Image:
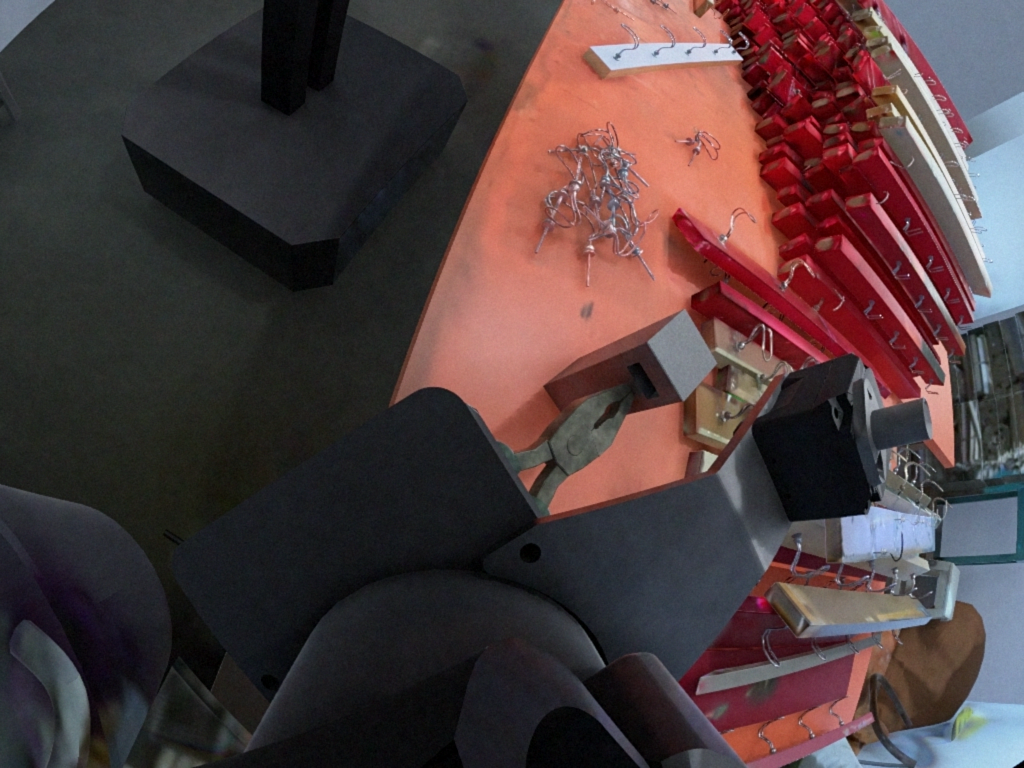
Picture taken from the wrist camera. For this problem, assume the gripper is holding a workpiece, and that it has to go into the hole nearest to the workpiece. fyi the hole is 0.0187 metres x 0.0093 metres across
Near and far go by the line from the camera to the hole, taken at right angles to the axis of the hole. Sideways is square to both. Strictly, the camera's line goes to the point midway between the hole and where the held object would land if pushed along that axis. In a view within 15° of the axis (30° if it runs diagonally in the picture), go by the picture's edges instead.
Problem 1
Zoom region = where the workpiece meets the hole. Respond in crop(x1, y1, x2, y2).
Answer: crop(530, 310, 690, 470)
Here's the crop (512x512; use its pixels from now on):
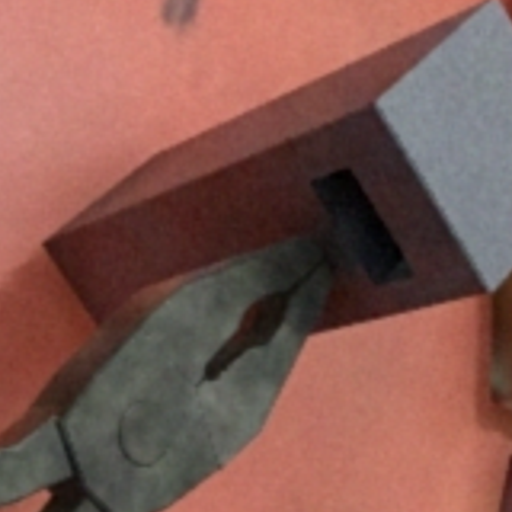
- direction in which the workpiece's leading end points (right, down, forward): [0.72, -0.52, 0.45]
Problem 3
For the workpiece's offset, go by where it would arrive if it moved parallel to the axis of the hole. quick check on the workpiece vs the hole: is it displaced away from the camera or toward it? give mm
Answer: away from the camera, 12.5 mm
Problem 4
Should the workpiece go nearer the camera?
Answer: Yes
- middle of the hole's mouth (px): [362, 228]
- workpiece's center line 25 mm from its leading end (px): [210, 352]
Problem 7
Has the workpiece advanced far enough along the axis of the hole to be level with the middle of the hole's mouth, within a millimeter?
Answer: yes
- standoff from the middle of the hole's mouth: 0.7 mm
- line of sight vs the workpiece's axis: 52.2 deg
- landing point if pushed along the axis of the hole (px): [316, 256]
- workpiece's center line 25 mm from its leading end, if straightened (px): [210, 354]
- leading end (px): [314, 258]
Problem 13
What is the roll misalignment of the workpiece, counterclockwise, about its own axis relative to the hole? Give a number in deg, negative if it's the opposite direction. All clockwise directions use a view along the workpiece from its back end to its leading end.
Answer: -7.7
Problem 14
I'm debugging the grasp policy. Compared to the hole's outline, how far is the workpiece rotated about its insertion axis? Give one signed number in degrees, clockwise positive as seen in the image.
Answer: 7.7°
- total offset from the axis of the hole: 12.6 mm
